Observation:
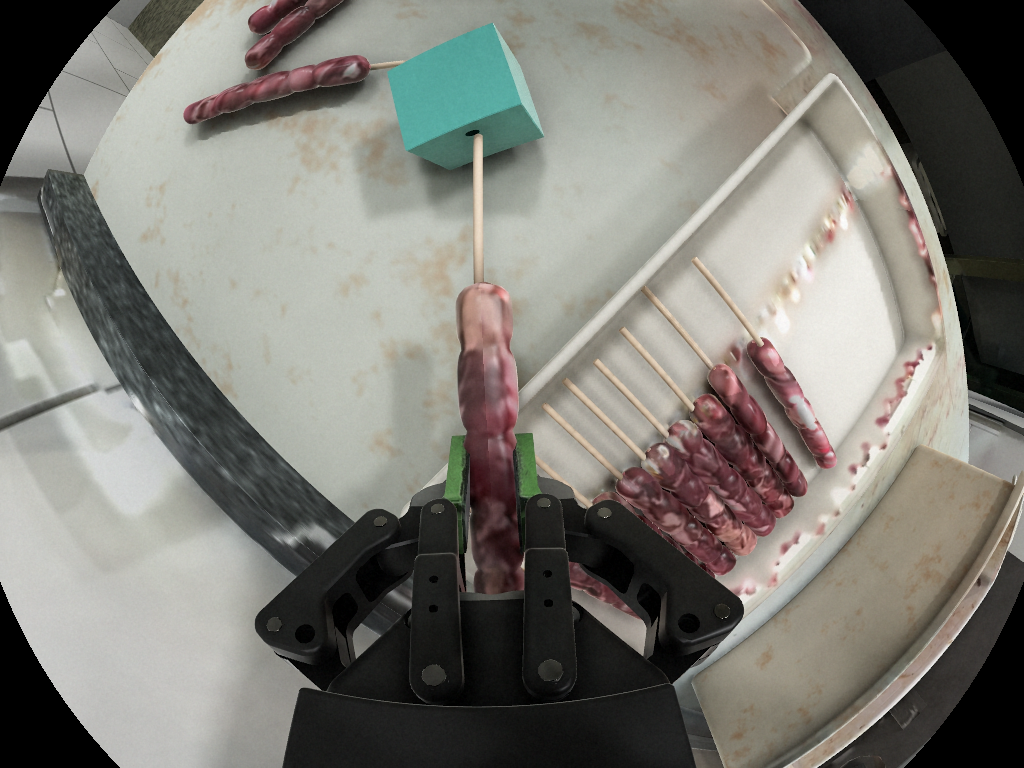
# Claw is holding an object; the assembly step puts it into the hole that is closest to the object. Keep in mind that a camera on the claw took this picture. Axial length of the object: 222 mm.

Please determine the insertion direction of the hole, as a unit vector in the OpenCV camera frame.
[-0.26, -0.94, -0.24]

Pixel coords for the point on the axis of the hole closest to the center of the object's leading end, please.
(474, 138)

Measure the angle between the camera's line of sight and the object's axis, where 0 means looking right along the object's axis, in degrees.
54°

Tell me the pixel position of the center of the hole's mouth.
(472, 133)

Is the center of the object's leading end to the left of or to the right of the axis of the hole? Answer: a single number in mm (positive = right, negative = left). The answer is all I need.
2.2

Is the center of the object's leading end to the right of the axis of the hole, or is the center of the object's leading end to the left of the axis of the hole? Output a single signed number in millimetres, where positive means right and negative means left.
2.2

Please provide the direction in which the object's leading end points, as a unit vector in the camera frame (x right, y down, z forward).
[-0.05, -1.00, -0.04]

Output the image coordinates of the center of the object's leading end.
(478, 135)

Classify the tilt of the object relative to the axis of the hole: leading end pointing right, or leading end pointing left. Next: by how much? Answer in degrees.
right, 12°

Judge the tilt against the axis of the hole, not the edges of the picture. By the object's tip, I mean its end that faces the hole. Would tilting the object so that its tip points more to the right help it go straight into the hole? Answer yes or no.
no

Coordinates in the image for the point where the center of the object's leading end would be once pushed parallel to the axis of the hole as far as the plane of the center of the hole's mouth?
(476, 130)

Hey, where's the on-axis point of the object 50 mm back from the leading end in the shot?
(480, 231)

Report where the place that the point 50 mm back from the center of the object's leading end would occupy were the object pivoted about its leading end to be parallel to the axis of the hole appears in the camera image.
(506, 234)

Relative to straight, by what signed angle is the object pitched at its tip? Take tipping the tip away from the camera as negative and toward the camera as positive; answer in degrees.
-12°

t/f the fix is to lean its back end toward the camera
false
